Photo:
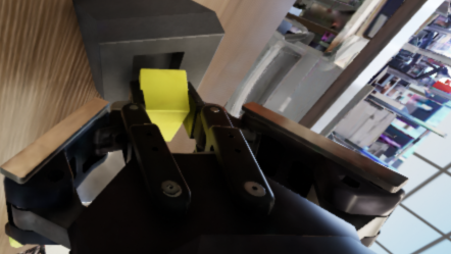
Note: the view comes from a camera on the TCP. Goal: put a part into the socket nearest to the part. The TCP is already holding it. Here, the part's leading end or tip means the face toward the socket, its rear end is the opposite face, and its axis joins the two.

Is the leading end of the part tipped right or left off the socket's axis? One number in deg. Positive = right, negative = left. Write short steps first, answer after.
Leading end at (156, 90)
20 mm back along its center line: (157, 115)
If it were straight, that would be at (161, 114)
The difference has a component of 4.0 px left
At about 1.44 px/mm, that's 4.0 / 1.44 = 2.8 mm
Its rear end leans asin(2.8 / 20) = 8° that way, so its leading end points right
Final answer: 8
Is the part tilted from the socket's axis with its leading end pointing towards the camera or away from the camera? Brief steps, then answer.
Leading end at (156, 90)
20 mm back along its center line: (157, 115)
If it were straight, that would be at (161, 114)
The difference has a component of 0.4 px away from the camera
At about 0.61 px/mm, that's 0.4 / 0.61 = 0.7 mm
Its rear end leans asin(0.7 / 20) = 2° that way, so its leading end points towards the camera
Final answer: Towards
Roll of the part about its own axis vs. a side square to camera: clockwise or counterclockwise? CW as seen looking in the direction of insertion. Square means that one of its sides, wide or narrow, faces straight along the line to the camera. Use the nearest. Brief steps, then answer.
Across its leading end, its midline runs from (136, 90) to (175, 91)
Square to the camera, that would run from (136, 91) to (176, 89)
So it's rolled about 10° clockwise
Final answer: Clockwise
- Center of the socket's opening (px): (153, 81)
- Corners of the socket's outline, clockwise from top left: (133, 55), (184, 51), (168, 100), (129, 103)
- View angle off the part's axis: 62°
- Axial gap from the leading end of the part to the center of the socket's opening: 10.1 mm
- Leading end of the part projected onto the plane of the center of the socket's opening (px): (153, 79)
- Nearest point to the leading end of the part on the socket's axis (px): (155, 92)
